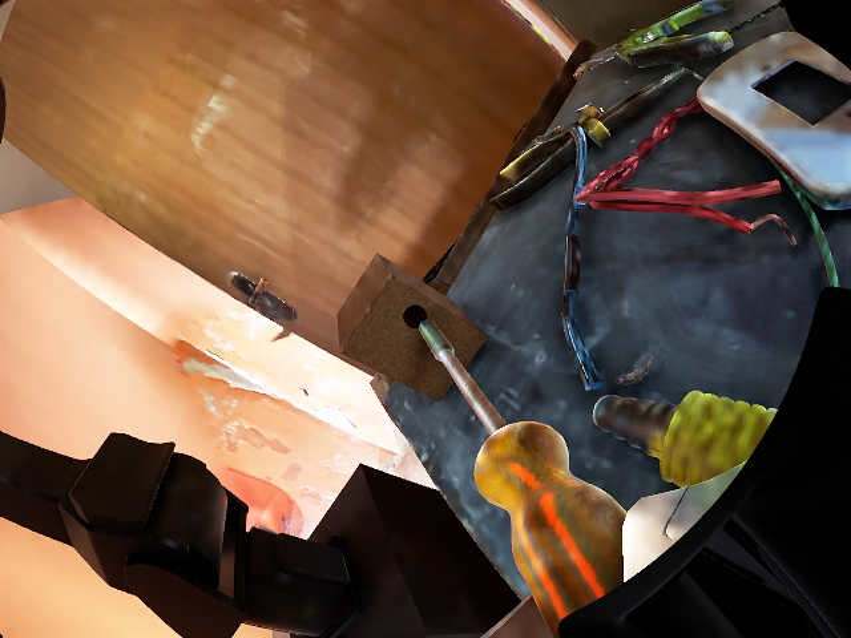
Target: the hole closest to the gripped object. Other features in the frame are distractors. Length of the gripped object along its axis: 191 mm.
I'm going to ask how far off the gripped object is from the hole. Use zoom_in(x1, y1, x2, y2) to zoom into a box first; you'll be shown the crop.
zoom_in(340, 230, 480, 370)
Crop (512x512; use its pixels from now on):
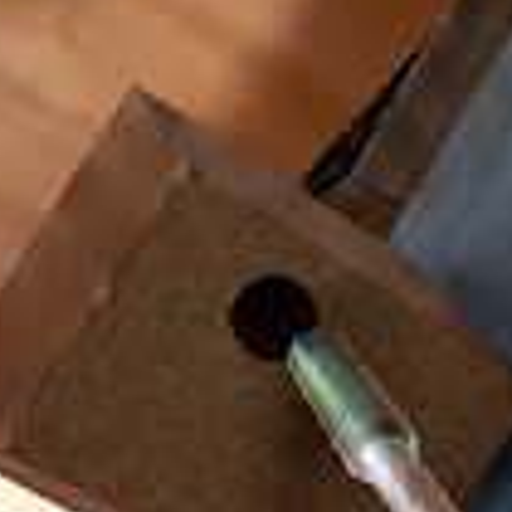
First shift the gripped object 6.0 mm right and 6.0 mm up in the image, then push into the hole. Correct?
No. That move goes the wrong way. Swing the gripped object's rear end 2° down in the image, pivoting on its leading end. Shift the gripped object 6.0 mm left and 6.0 mm up in the image. Then push it straight in.
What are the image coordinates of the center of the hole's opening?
(275, 319)
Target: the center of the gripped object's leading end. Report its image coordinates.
(319, 357)
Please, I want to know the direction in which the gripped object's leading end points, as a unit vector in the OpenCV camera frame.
[-0.23, -0.33, 0.92]
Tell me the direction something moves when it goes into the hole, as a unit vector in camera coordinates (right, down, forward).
[-0.25, -0.36, 0.90]
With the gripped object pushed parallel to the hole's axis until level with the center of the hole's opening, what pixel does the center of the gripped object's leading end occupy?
(318, 355)
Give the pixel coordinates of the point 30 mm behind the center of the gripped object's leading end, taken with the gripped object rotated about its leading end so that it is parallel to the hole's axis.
(384, 456)
